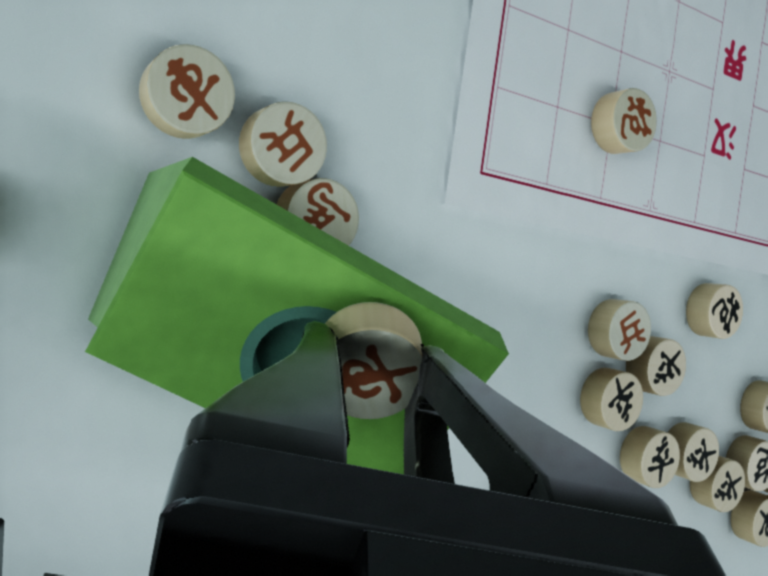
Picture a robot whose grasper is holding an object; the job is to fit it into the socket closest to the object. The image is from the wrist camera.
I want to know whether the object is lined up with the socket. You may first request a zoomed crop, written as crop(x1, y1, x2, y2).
crop(230, 90, 630, 490)
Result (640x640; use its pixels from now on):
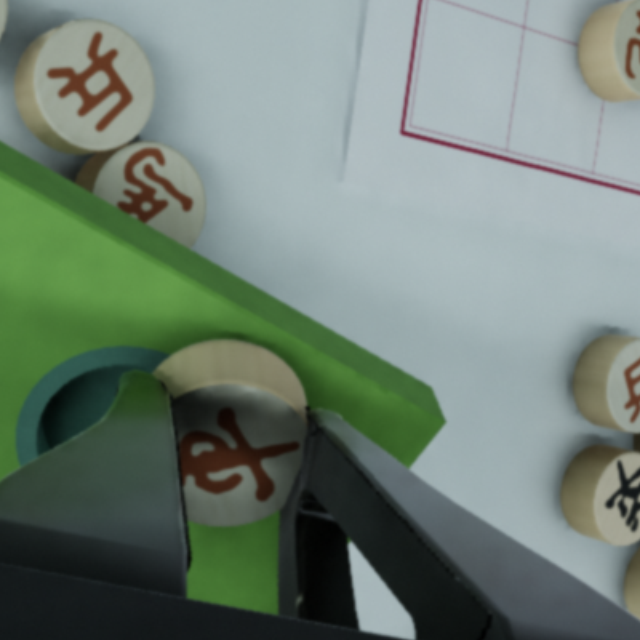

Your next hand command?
Tilt the object's rear end 5 deg toward the camera, pivoting on its leading end. Shift the object 0.014 m left and 0.009 m away from the camera. Then guide it straight in.

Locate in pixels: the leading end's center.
(222, 408)

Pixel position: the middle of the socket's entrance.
(125, 443)

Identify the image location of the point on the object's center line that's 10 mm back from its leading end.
(225, 448)

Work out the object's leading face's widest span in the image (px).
167 px

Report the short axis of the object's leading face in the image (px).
138 px

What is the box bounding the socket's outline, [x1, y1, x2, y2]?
[36, 365, 214, 517]

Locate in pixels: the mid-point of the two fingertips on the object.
(224, 425)

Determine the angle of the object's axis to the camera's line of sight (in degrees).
34 deg

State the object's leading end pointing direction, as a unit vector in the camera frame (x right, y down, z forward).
[-0.06, -0.49, 0.87]

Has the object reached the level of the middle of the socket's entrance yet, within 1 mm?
No

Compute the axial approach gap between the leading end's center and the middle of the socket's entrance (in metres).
0.004 m

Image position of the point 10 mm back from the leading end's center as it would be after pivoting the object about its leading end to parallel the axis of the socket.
(224, 443)

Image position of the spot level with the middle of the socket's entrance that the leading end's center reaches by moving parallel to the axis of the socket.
(221, 393)

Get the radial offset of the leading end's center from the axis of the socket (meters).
0.017 m
